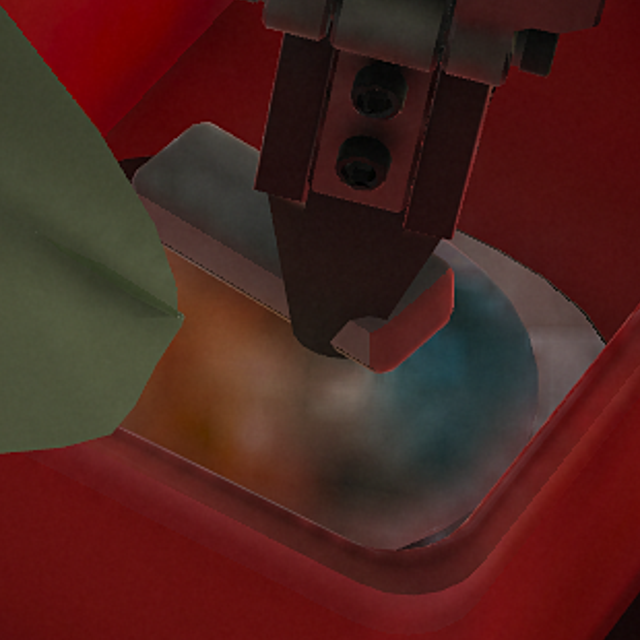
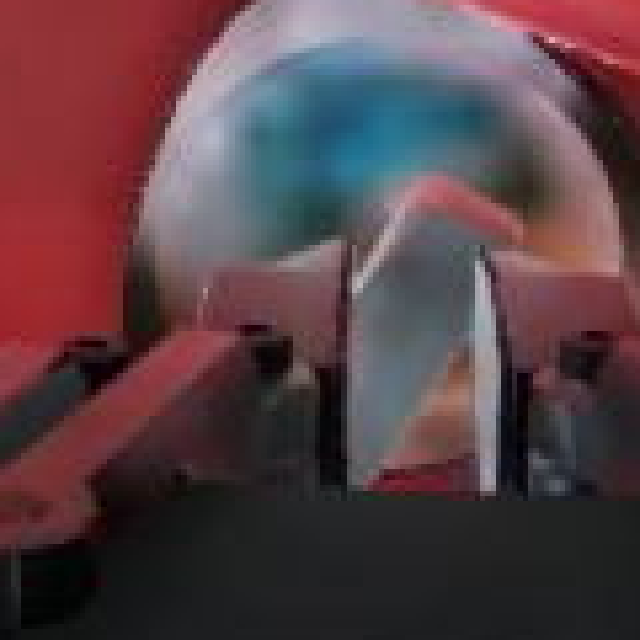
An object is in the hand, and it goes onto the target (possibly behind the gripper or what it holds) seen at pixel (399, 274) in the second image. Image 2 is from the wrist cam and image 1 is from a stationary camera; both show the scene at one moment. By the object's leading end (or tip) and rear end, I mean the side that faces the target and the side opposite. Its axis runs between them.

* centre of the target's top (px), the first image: (281, 360)
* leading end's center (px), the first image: (291, 276)
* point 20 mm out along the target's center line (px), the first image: (290, 231)
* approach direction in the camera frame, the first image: [-0.06, 0.70, 0.71]
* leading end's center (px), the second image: (394, 317)
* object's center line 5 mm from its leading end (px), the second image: (393, 338)
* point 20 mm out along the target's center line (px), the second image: (396, 347)
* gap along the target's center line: 13.0 mm
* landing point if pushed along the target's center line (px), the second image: (396, 271)
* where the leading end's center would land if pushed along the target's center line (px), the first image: (285, 359)
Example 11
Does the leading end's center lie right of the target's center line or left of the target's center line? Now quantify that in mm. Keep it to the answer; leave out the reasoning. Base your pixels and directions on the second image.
left, 0.3 mm
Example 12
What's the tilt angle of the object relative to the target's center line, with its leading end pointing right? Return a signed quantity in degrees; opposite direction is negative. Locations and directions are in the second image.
0
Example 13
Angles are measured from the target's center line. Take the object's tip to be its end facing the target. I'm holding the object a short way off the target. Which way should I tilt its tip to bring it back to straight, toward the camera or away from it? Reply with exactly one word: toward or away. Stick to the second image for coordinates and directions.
away
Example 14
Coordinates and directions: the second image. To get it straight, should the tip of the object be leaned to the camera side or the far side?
Lean it 3° to the far side.
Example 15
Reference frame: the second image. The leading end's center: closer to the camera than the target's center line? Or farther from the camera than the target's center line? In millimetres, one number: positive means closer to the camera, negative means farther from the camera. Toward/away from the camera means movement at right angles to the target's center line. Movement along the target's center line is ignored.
+0.3
